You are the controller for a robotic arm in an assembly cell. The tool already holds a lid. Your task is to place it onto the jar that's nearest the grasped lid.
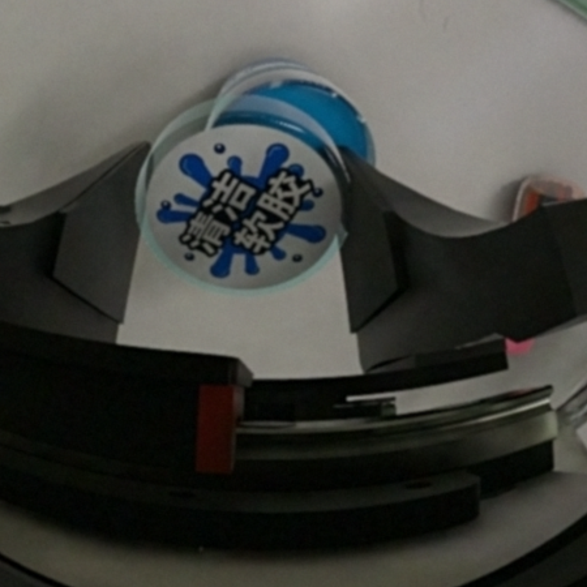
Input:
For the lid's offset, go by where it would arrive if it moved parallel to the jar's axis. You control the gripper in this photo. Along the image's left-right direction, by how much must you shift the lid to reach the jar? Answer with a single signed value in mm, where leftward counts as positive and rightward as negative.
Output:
-17 mm
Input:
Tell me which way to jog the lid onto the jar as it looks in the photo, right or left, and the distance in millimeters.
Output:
Right, 17 millimeters
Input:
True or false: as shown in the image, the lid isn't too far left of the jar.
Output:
False
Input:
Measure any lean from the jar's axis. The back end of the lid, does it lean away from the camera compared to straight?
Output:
Yes
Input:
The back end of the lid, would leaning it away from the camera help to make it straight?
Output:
No
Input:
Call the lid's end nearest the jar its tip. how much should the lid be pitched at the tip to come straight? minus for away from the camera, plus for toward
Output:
-5°
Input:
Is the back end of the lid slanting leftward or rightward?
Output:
It slants leftward.
